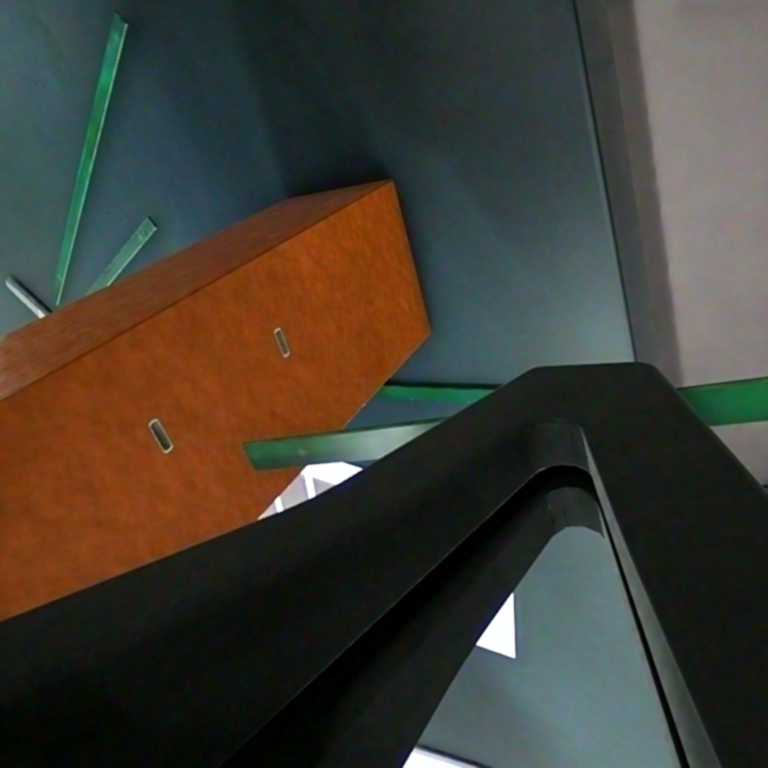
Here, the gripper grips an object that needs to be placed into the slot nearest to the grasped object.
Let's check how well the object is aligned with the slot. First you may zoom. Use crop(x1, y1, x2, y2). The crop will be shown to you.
crop(110, 320, 430, 640)
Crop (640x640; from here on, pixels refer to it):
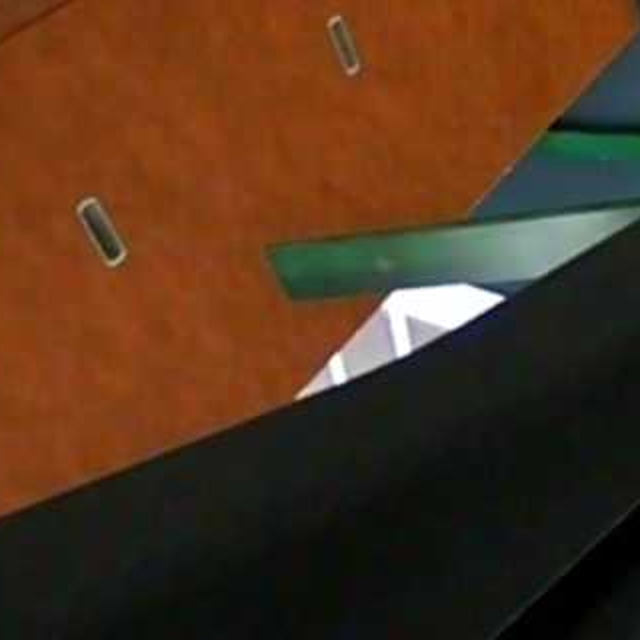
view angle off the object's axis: 51.6°
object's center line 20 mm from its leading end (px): [518, 246]
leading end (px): [280, 273]
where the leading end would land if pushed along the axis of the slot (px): [100, 239]

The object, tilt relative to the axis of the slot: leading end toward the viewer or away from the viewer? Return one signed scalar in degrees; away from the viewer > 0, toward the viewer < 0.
-7.1

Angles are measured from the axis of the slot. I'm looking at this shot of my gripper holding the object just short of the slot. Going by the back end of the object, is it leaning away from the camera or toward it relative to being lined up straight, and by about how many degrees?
Away from the camera, 7.1°

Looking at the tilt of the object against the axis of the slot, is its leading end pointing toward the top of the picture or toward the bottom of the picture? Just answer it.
down
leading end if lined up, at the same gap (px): [282, 264]
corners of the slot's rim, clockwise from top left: [78, 210], [94, 199], [124, 252], [109, 264]
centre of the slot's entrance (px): [101, 232]
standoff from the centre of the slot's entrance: 23 mm
